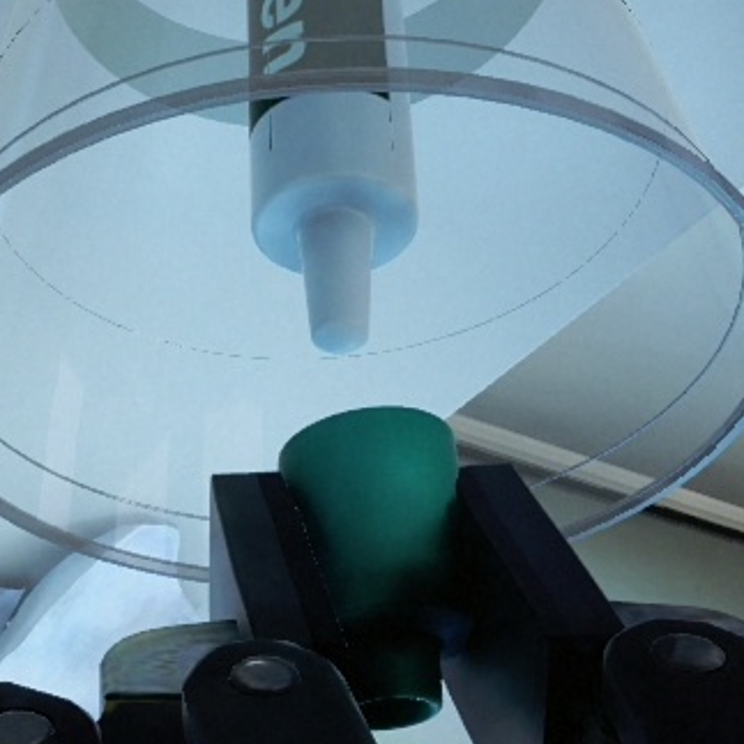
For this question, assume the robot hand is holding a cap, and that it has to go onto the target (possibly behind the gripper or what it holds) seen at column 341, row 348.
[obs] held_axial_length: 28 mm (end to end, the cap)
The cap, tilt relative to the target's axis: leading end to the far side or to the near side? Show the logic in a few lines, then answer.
If it were straight, the cap would be seen about 58° from end-on
It's seen about 63° from end-on
Its rear end leans 63 - 58 = 5° to the far side, so its leading end points to the near side
=> Near side
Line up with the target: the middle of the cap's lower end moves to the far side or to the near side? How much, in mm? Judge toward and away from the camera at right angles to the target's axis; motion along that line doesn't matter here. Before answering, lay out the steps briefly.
Leading end at (363, 444), target at (341, 348)
Gap along the axis ≈ 11.7 mm
Pushed straight on, it lands at (357, 347)
Its miss has a component of 0.3 px to the near side
Scale that way ≈ 5.61 px/mm
Offset = 0.3 / 5.61 = 0.1 mm
=> 0.1 mm to the far side
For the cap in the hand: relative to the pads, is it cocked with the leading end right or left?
Right
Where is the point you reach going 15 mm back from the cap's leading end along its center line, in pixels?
(376, 586)
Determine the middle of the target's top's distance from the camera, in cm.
17.9 cm
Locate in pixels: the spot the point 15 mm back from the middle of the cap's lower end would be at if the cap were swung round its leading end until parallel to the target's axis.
(373, 580)
